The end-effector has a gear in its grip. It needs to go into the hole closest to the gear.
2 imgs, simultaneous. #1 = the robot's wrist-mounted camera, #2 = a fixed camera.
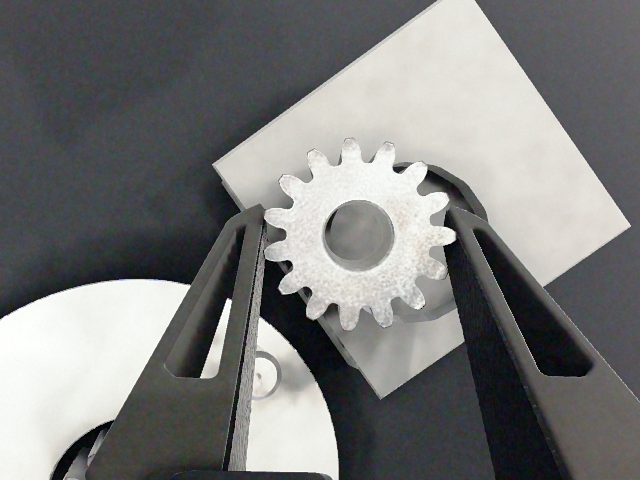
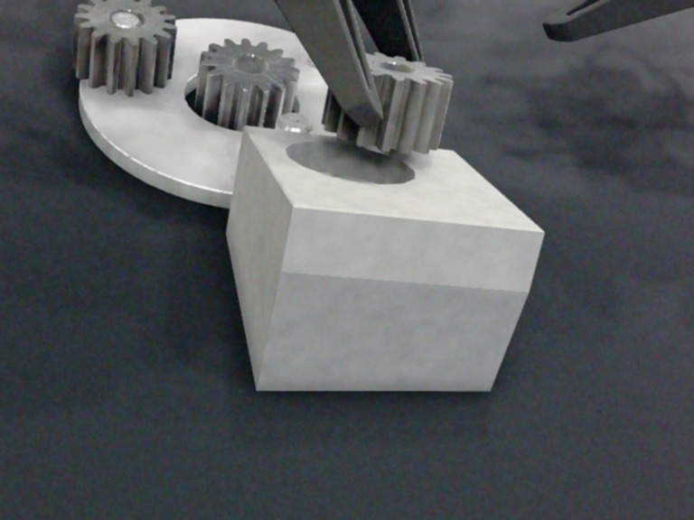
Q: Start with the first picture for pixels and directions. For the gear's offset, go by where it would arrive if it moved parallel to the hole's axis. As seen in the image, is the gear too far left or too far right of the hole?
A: Too far left

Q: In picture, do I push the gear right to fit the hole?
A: Yes

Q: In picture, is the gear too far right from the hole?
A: No

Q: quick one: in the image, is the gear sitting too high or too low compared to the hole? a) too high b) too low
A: a
